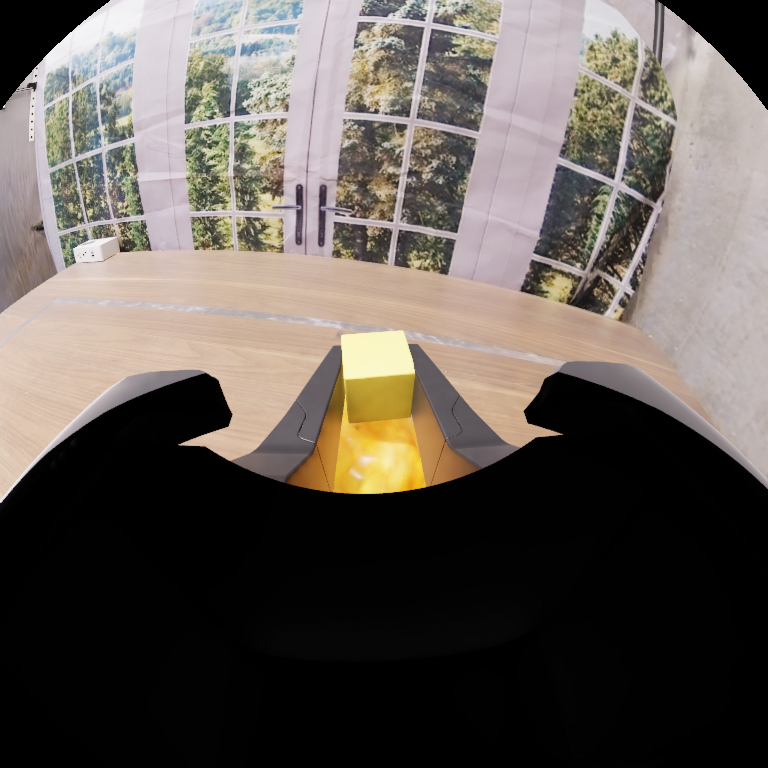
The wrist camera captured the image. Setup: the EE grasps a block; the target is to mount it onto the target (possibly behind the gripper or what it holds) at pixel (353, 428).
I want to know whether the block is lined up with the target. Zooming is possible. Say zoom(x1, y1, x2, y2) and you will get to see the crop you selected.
zoom(310, 330, 450, 470)
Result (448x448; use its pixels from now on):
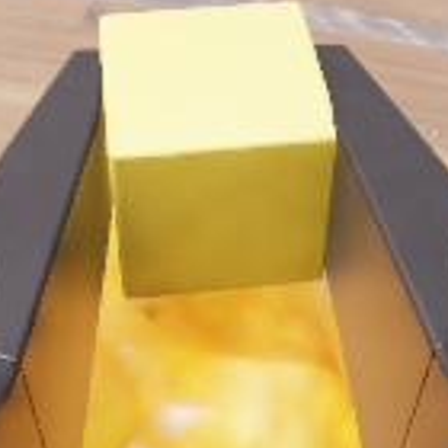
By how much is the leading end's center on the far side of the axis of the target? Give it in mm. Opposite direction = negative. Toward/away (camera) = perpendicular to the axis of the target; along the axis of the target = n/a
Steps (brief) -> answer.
Leading end at (212, 217), target at (138, 314)
Gap along the axis ≈ 10.6 mm
Pushed straight on, it lands at (204, 275)
Its miss has a component of 46.9 px to the far side
Scale that way ≈ 5.47 px/mm
Offset = 46.9 / 5.47 = 8.6 mm
So: 8.6
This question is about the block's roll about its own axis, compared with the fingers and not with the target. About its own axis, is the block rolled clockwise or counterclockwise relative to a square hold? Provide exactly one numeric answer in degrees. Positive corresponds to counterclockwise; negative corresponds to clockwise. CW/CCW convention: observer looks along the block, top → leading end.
5
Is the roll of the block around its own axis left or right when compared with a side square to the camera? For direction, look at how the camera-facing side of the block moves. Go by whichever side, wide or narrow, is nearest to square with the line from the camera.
right
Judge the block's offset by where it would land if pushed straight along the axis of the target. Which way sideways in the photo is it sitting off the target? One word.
right
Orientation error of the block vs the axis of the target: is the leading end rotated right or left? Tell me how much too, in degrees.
right, 6 degrees
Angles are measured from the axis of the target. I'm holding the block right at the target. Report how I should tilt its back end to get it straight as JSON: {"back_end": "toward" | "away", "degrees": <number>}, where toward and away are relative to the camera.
{"back_end": "away", "degrees": 6}
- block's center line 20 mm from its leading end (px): (212, 100)
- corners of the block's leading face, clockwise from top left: (111, 159), (290, 144), (324, 282), (123, 302)
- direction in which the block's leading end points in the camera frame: [-0.02, 0.70, 0.71]
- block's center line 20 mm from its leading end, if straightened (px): (230, 91)
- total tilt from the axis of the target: 8 degrees
